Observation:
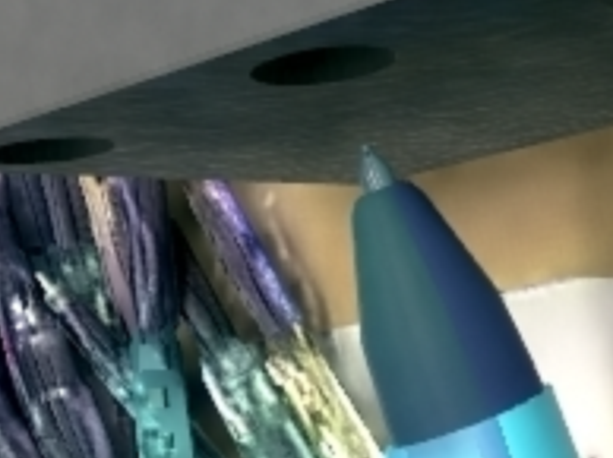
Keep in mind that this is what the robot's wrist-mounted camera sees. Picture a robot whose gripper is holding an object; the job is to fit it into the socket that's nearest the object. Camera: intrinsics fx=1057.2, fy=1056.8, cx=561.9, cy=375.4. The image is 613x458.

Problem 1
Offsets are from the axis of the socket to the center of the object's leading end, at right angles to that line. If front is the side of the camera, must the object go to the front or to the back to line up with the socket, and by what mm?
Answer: To the front, 6.7 mm.

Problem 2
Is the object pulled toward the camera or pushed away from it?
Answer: pushed

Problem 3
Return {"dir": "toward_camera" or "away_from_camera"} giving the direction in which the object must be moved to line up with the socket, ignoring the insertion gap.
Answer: {"dir": "toward_camera"}

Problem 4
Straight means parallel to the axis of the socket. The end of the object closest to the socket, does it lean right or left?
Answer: It leans left.

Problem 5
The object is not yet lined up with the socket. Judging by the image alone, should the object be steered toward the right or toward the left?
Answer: Toward the left

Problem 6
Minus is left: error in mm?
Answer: 2.6 mm

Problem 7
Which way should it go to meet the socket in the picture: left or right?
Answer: Left
